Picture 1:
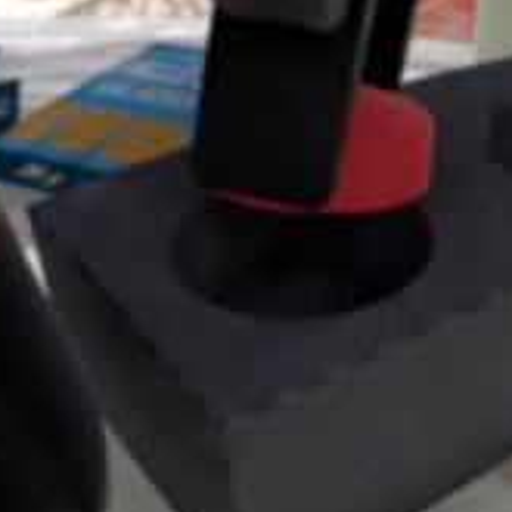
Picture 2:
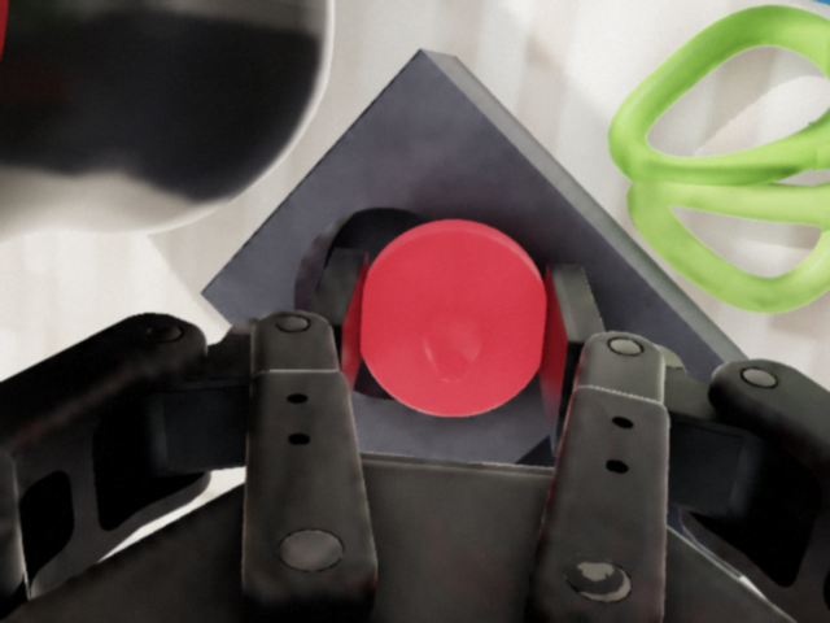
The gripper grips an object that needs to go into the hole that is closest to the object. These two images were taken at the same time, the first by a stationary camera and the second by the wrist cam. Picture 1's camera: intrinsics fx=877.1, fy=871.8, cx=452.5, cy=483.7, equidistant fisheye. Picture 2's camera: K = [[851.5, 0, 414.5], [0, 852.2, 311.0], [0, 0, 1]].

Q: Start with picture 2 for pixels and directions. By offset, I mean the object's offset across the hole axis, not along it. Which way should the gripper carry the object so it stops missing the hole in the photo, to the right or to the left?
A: It should carry it to the left.
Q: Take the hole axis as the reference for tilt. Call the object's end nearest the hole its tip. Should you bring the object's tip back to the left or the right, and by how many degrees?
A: The right, 10°
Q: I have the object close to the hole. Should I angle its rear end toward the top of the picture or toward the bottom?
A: Top
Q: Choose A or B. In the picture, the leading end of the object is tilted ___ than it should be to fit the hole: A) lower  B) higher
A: B
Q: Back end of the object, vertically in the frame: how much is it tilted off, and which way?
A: 2°, down
